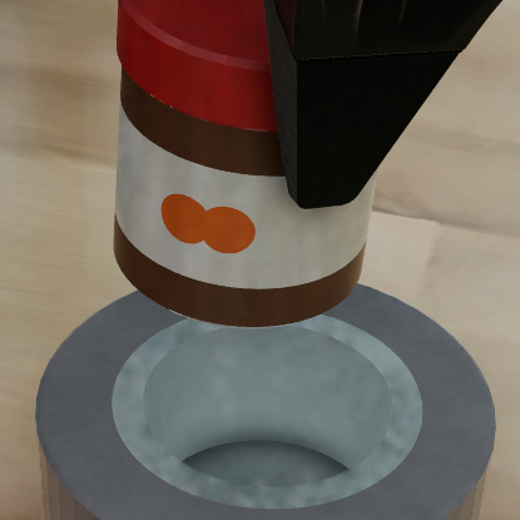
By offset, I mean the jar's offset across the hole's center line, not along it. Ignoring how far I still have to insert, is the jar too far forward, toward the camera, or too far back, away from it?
It's too far back.
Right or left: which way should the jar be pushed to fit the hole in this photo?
It should be pushed to the right.
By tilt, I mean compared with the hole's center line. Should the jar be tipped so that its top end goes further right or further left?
left
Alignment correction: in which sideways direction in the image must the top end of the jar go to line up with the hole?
Left
